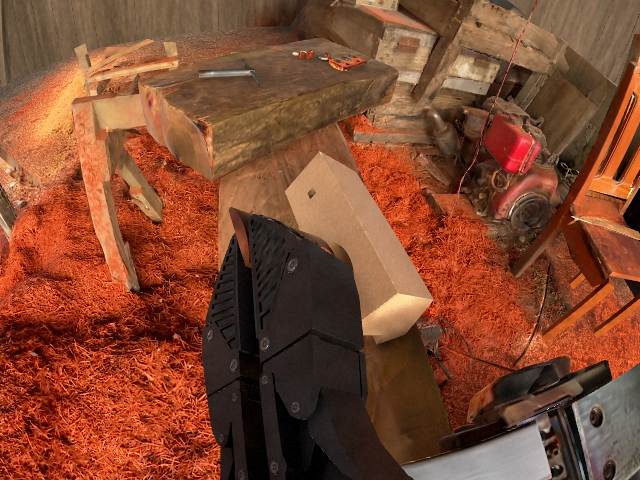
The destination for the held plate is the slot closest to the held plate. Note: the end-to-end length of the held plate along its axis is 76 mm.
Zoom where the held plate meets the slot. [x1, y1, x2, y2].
[190, 150, 410, 370]
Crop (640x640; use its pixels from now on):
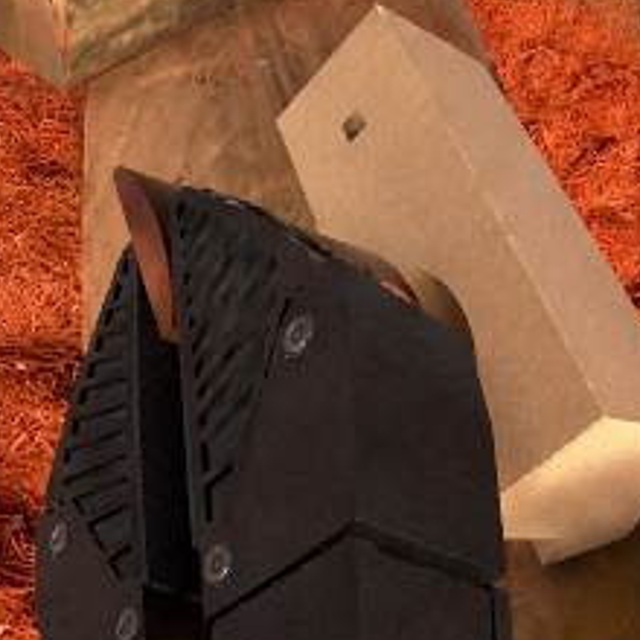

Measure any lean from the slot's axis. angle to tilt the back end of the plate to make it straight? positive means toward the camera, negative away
-9°

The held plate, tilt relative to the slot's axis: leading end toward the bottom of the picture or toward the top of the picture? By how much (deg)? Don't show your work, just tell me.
0°
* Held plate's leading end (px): [409, 310]
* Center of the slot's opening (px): [447, 324]
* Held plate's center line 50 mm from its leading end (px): [251, 266]
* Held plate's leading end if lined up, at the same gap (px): [414, 315]
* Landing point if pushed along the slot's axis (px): [443, 319]
